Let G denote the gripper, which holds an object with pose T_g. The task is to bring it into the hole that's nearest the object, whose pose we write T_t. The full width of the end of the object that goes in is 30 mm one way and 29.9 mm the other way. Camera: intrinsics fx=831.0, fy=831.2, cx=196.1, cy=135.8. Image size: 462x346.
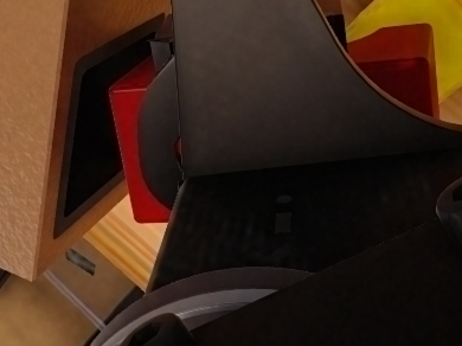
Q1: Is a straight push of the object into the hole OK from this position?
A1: No. Tilt the object's back end 22 degrees toward the bottom of the picture and 5 degrees away from the viewer, pivoting on its leading end. Then slide it straight in.

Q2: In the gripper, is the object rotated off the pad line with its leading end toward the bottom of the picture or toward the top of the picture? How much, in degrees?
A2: 0 degrees
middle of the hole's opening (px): (111, 121)
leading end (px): (143, 133)
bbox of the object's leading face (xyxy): [104, 49, 175, 226]
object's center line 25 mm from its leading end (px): (256, 126)
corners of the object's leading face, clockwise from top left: (104, 87), (154, 49), (175, 171), (132, 226)
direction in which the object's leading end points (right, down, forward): [-0.95, 0.06, 0.31]
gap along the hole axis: 8 mm
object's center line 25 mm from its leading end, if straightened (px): (251, 172)
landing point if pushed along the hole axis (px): (110, 121)
